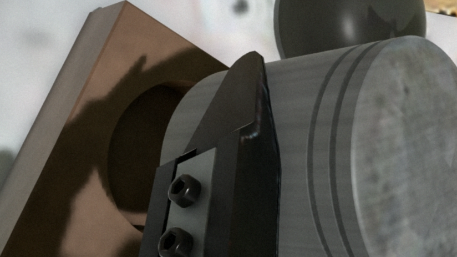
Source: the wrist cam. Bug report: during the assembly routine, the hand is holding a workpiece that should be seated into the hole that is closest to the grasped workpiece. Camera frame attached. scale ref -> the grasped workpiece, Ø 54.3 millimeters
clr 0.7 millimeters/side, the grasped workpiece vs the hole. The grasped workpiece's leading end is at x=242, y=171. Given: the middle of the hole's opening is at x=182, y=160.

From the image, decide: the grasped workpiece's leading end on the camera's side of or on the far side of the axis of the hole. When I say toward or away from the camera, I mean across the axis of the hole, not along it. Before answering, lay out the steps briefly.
Leading end at x=242, y=171, hole at x=182, y=160
Gap along the axis ≈ 51.9 mm
Pushed straight in, it lands at x=150, y=159
Its miss has a component of 31.7 px towards the camera
Scale that way ≈ 2.59 px/mm
Offset = 31.7 / 2.59 = 12.2 mm
=> Camera's side
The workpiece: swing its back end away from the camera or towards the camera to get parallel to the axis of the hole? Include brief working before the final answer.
If it were straight, the workpiece would be seen about 36° from end-on
It's seen about 45° from end-on
Its back end leans 45 - 36 = 9° away from the camera, so its leading end points towards the camera
=> Towards
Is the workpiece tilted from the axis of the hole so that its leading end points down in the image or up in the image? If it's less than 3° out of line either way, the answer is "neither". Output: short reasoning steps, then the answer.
Leading end at x=242, y=171
50 mm back along its center line: x=413, y=168
If it were straight, that would be at x=392, y=191
The difference has a component of 26.3 px up in the image
At about 5.01 px/mm, that's 26.3 / 5.01 = 5.2 mm
Its back end leans asin(5.2 / 50) = 6° that way, so its leading end points down in the image
=> Down
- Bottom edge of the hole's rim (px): x=171, y=242
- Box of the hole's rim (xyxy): [106, 80, 247, 241]
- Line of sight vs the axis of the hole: 31°
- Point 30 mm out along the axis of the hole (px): x=232, y=166
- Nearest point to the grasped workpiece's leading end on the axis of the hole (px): x=278, y=172
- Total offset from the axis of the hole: 12.3 mm
